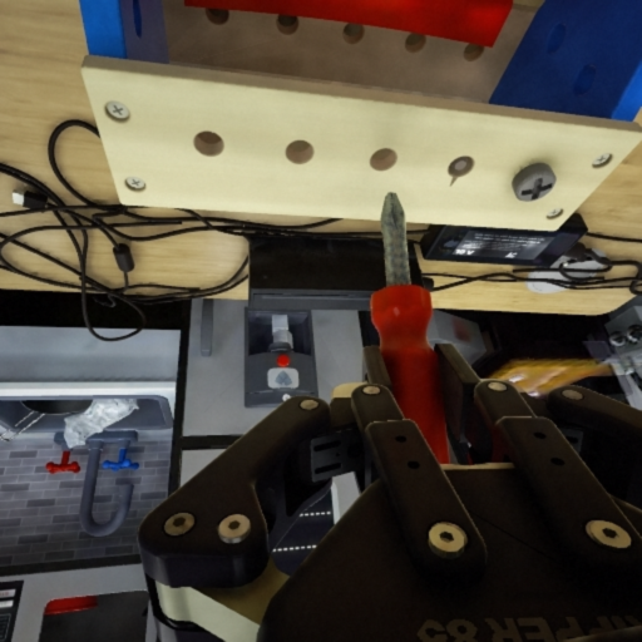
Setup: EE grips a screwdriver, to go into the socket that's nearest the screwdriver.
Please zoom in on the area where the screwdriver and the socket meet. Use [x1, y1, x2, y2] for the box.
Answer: [320, 100, 460, 240]
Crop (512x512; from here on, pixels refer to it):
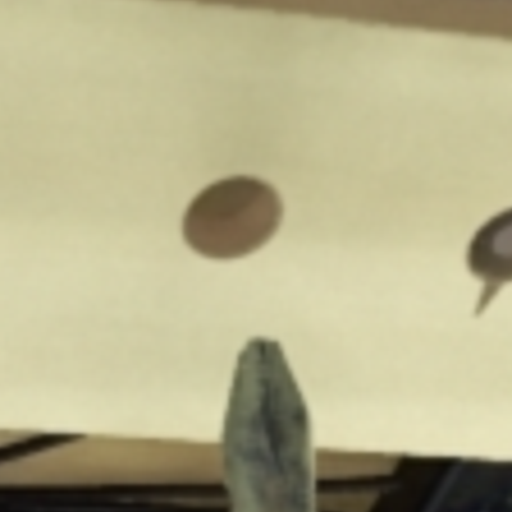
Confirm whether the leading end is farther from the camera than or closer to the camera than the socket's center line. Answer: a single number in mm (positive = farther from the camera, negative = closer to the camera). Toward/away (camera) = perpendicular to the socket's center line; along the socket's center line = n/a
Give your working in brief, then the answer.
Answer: Leading end at [259, 346], socket at [232, 219]
Gap along the axis ≈ 19.1 mm
Pushed straight in, it lands at [235, 241]
Its miss has a component of 21.8 px farther from the camera
Scale that way ≈ 5.99 px/mm
Offset = 21.8 / 5.99 = 3.6 mm
So: 3.6
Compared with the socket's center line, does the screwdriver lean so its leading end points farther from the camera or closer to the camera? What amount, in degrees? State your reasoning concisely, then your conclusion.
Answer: Leading end at [259, 346]
20 mm back along its center line: [271, 482]
If it were straight, that would be at [287, 467]
The difference has a component of 12.4 px farther from the camera
At about 5.4 px/mm, that's 12.4 / 5.4 = 2.3 mm
Its back end leans asin(2.3 / 20) = 7° that way, so its leading end points closer to the camera
So: closer, 7°
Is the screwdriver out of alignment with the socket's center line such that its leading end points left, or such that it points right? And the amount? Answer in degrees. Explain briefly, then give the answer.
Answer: Leading end at [259, 346]
20 mm back along its center line: [271, 482]
If it were straight, that would be at [287, 467]
The difference has a component of 19.7 px left
At about 8.48 px/mm, that's 19.7 / 8.48 = 2.3 mm
Its back end leans asin(2.3 / 20) = 7° that way, so its leading end points right
So: right, 7°
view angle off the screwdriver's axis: 53°
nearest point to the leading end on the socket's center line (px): [257, 325]
